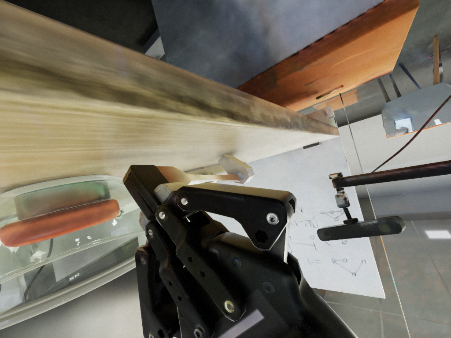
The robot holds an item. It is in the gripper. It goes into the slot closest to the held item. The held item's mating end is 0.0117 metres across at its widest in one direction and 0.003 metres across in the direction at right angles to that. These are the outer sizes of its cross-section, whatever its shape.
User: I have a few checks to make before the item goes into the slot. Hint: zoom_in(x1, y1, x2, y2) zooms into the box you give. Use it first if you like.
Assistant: zoom_in(180, 120, 280, 220)
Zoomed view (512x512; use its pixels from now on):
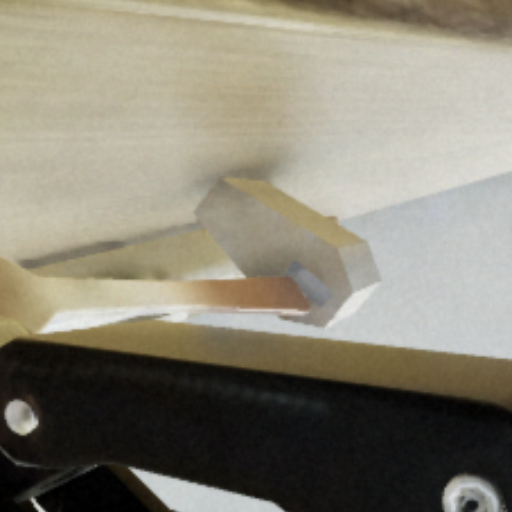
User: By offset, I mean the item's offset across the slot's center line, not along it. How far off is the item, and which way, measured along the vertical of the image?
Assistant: 3 mm toward the bottom
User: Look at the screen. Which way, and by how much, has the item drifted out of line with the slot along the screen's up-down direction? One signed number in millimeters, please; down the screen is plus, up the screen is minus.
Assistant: +3 mm
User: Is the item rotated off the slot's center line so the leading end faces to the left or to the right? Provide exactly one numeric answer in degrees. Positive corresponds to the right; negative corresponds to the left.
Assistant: 13
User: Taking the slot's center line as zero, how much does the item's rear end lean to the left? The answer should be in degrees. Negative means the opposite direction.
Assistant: 13
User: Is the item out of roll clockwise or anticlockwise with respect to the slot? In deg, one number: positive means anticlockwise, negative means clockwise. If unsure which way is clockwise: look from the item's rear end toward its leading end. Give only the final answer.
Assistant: -15
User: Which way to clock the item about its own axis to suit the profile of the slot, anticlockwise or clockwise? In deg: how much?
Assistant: anticlockwise, 15 deg
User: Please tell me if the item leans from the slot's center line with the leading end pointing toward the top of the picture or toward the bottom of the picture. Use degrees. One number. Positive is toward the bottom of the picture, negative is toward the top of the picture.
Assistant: 4
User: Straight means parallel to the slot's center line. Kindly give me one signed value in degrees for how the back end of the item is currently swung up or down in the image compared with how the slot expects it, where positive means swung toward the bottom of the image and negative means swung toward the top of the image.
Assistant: -4°
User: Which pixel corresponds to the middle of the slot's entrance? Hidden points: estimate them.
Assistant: [308, 283]
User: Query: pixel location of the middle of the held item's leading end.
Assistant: [299, 295]
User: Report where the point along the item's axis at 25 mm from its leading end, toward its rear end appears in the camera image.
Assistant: [255, 296]
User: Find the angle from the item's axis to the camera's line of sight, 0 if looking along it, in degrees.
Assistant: 26 deg
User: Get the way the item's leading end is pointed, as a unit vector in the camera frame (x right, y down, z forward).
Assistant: [0.50, 0.04, 0.86]
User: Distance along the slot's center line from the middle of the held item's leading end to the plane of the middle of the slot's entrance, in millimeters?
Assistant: Can't tell exactly from nearly end-on: probably 0 to 20 mm. A side view would help.
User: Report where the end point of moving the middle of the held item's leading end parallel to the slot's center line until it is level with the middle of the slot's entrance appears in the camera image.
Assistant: [303, 294]
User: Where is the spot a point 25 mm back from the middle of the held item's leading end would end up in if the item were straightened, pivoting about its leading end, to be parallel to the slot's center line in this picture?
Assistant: [275, 304]
